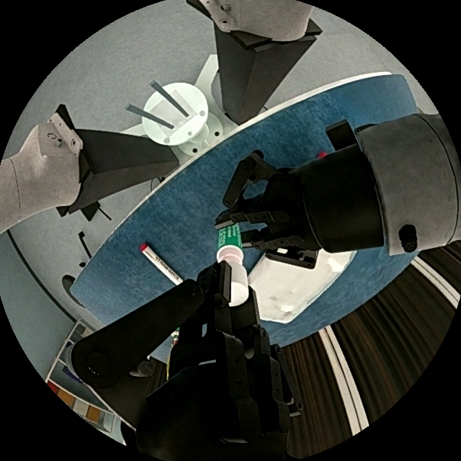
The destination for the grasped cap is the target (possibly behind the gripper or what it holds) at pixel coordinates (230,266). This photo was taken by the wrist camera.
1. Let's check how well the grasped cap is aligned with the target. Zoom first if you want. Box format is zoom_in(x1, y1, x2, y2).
zoom_in(180, 200, 280, 300)
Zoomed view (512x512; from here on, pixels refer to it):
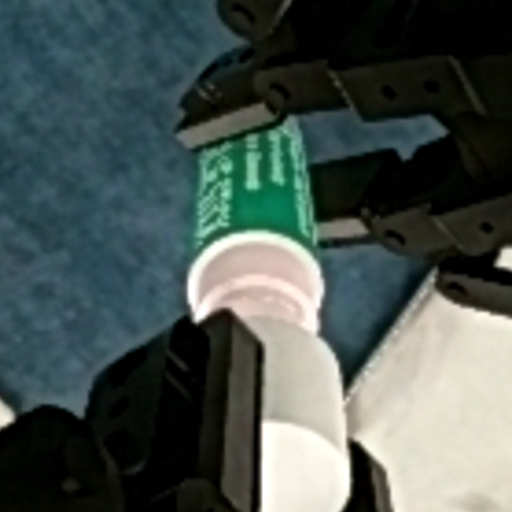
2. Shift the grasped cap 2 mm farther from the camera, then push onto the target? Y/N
Yes. It's already straight, so go ahead.
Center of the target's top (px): [256, 343]
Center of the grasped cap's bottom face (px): [258, 382]
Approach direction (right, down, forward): [-0.01, -0.42, 0.91]
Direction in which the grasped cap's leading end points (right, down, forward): [0.00, -0.40, 0.92]
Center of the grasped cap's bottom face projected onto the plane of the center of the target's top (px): [257, 333]
